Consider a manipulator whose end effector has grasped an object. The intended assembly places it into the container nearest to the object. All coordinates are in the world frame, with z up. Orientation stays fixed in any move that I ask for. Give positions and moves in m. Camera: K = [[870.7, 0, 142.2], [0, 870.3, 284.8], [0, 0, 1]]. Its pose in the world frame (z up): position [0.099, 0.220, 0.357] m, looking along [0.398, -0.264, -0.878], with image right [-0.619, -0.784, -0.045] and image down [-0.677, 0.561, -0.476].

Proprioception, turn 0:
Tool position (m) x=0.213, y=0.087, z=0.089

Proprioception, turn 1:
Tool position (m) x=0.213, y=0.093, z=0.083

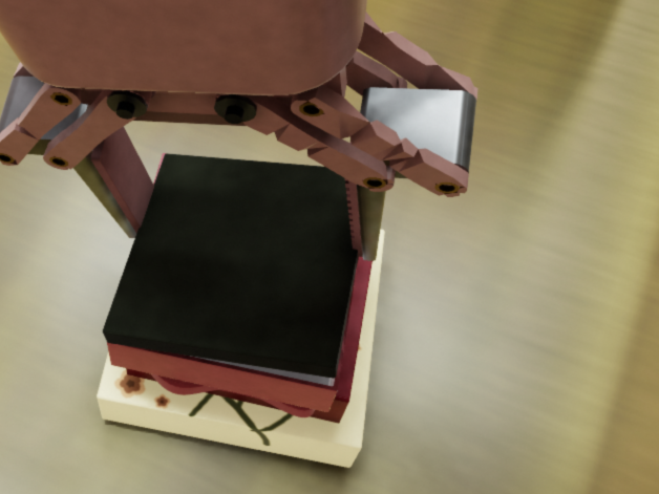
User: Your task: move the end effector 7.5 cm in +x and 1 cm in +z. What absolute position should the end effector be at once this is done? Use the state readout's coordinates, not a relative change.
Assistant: x=0.288, y=0.093, z=0.093
